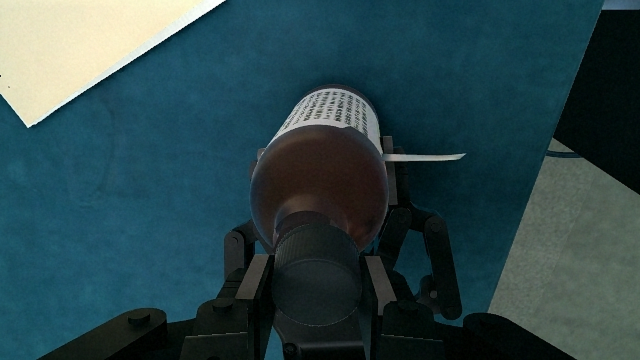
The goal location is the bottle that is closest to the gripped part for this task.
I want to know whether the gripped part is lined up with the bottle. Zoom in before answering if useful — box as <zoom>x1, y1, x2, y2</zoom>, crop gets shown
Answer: <zoom>210, 160, 370, 320</zoom>
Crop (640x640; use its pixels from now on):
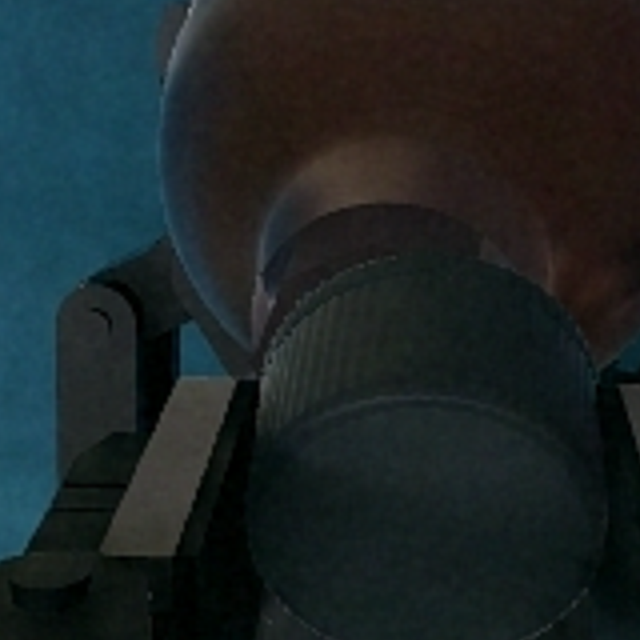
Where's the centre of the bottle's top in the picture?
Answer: [386, 365]
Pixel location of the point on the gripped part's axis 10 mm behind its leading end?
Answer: [427, 464]
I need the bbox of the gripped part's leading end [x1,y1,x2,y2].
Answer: [262, 249, 598, 521]
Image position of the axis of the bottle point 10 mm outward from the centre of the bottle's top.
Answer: [373, 424]
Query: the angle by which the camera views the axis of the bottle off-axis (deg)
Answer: 30.5
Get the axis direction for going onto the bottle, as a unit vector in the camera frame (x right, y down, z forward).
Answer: [0.08, -0.35, 0.93]
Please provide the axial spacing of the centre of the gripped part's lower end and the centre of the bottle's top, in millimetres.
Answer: 3
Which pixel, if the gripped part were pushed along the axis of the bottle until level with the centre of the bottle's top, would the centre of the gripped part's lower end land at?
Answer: [433, 374]
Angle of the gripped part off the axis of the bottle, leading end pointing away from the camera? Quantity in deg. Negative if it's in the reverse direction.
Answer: -5.8
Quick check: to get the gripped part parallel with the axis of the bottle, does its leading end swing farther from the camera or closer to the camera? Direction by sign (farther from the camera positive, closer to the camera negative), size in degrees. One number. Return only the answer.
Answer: +5.8
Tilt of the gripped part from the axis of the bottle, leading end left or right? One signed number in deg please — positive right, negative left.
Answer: -4.7
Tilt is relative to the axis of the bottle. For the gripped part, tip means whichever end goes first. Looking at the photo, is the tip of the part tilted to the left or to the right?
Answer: To the left.
